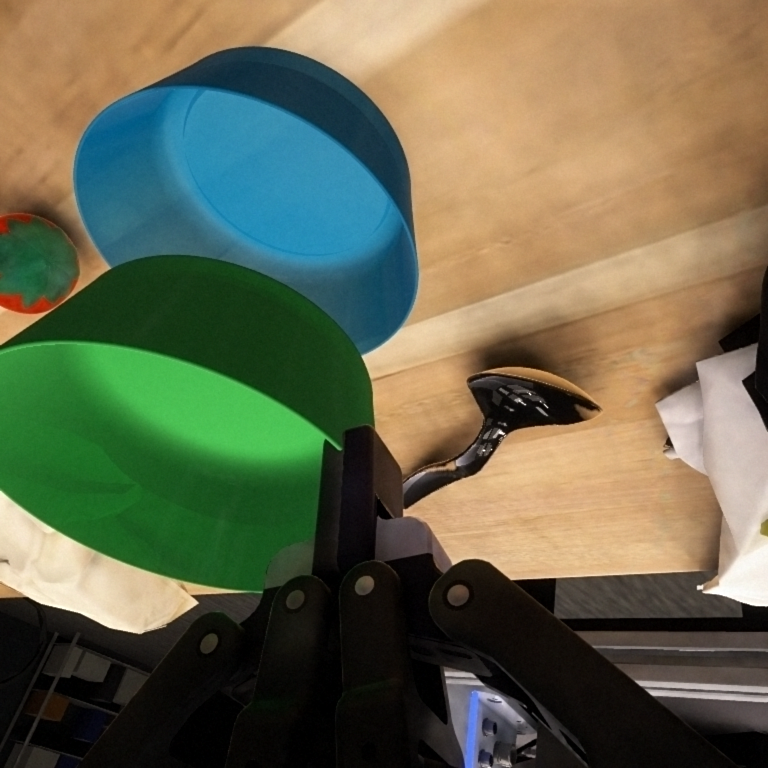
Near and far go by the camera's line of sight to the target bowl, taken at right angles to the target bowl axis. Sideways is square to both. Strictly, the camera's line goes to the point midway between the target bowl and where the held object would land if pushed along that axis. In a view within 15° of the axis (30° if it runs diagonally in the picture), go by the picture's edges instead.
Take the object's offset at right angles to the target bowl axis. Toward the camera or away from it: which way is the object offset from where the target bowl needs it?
Away
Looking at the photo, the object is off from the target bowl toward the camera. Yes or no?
No
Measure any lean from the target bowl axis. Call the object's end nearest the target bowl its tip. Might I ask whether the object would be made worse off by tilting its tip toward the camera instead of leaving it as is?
No
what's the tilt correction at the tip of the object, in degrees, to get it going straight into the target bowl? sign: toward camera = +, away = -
+6°
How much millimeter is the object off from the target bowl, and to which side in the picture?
11 mm to the right
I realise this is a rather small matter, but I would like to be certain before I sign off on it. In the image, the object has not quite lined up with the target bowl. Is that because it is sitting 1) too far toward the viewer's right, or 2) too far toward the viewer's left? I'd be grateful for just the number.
1
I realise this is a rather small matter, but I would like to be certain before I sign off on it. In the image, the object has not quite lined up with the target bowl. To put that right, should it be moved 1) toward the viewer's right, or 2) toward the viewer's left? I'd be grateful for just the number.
2
